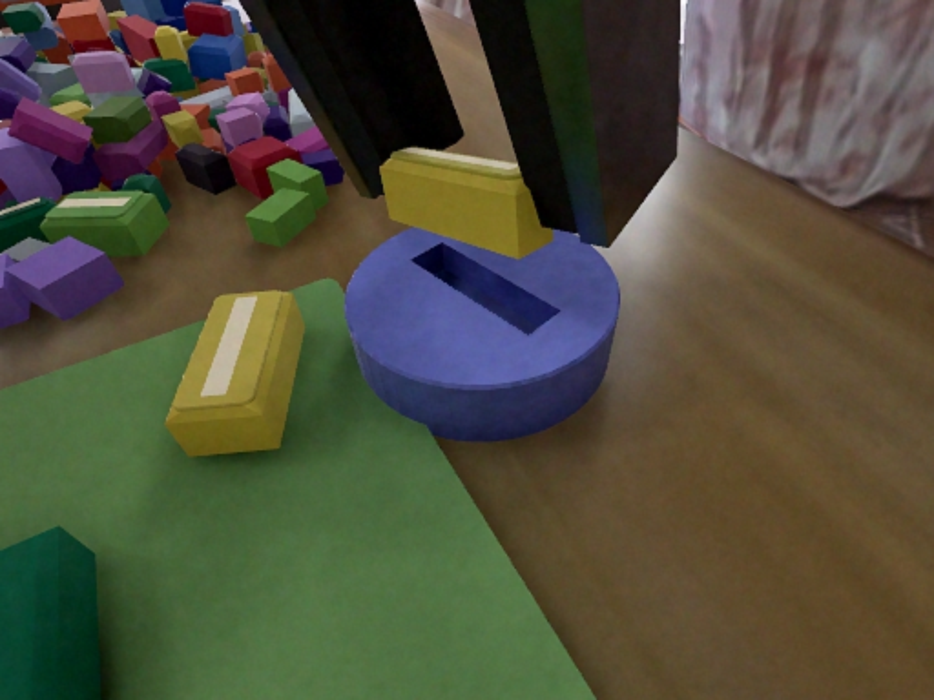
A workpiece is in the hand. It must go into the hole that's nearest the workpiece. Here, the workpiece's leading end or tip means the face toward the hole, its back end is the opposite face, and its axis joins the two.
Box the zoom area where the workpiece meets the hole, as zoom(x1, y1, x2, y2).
zoom(350, 80, 670, 400)
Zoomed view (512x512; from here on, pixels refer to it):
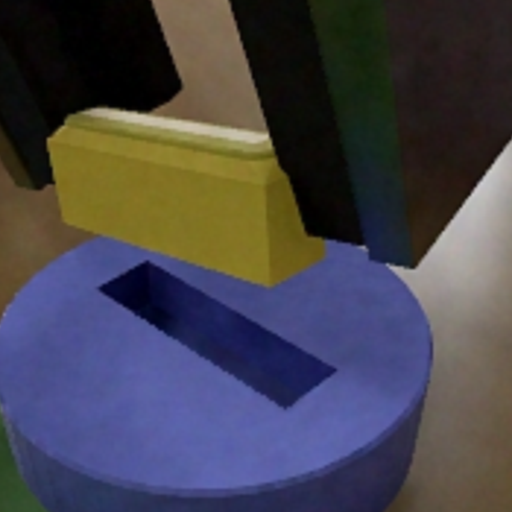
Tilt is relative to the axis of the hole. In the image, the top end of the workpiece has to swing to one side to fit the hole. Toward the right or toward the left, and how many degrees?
Toward the right, 4°
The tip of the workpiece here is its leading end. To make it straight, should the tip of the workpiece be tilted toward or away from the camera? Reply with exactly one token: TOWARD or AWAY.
AWAY
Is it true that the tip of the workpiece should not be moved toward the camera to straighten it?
Yes
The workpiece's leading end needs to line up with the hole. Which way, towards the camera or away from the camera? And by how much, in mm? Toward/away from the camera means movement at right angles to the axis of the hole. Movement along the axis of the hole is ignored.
away, 4.7 mm
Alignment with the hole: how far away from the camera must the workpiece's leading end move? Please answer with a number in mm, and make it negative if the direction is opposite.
4.7
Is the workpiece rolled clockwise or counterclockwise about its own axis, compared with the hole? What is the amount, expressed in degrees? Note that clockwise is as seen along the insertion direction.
counterclockwise, 1°
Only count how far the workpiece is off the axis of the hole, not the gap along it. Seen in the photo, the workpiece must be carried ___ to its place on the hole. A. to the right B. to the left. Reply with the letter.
A
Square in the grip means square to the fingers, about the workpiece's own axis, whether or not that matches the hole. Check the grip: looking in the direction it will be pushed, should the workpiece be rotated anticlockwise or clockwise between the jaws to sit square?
It should be rotated anticlockwise between the jaws.
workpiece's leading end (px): [182, 238]
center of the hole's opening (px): [208, 326]
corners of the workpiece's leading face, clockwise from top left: [63, 222], [115, 201], [325, 258], [270, 287]
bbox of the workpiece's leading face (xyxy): [63, 201, 325, 287]
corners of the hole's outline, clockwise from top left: [95, 288], [147, 260], [338, 370], [285, 409]
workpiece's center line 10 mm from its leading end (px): [170, 142]
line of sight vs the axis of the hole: 52°
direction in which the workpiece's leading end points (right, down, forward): [0.11, 0.82, 0.56]
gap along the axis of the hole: 15.6 mm
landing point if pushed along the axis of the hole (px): [189, 352]
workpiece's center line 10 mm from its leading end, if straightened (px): [176, 149]
